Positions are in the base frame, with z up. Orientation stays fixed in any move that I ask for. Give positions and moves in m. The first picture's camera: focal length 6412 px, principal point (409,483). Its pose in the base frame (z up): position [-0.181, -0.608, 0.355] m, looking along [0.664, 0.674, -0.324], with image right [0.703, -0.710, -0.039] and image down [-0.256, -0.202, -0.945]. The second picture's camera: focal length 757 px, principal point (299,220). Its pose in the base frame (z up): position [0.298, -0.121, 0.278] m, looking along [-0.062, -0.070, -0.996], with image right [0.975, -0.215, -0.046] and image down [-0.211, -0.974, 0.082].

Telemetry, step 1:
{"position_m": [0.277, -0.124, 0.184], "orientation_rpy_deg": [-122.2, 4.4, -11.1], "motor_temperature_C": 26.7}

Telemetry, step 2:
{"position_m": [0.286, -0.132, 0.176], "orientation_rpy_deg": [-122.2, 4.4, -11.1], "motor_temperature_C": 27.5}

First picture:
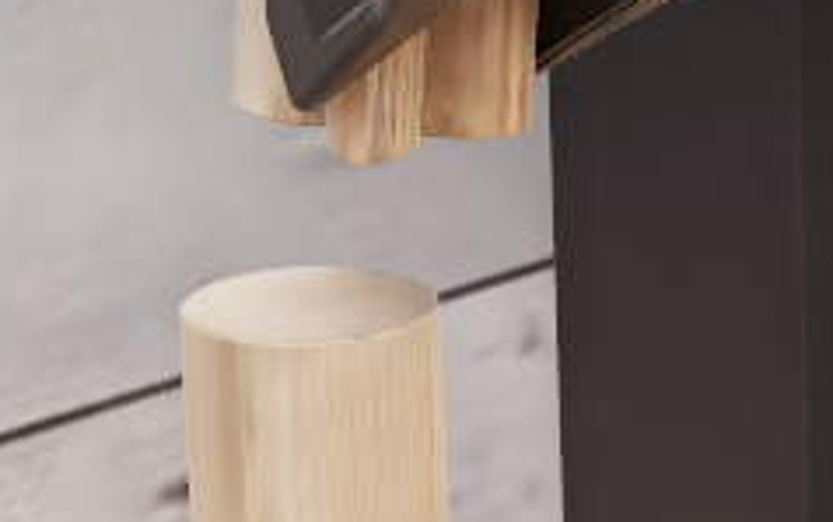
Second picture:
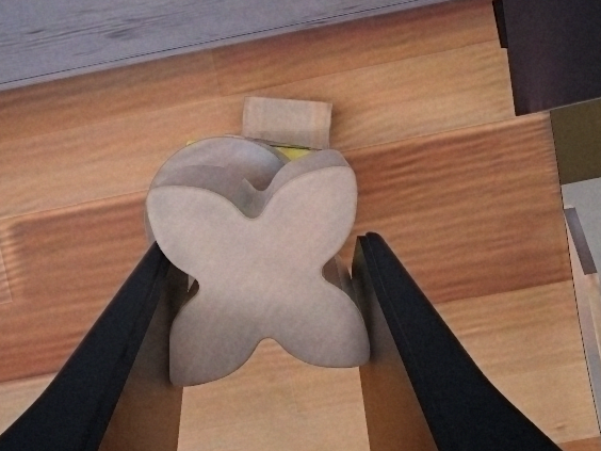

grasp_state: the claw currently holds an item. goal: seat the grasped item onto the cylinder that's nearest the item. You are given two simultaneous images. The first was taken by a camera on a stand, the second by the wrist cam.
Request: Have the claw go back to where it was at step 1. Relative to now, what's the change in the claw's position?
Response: [-0.009, 0.008, 0.008]
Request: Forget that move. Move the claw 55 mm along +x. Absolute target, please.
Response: [0.341, -0.132, 0.176]
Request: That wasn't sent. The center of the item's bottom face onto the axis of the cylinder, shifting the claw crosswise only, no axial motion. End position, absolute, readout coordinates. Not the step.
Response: [0.277, -0.129, 0.176]
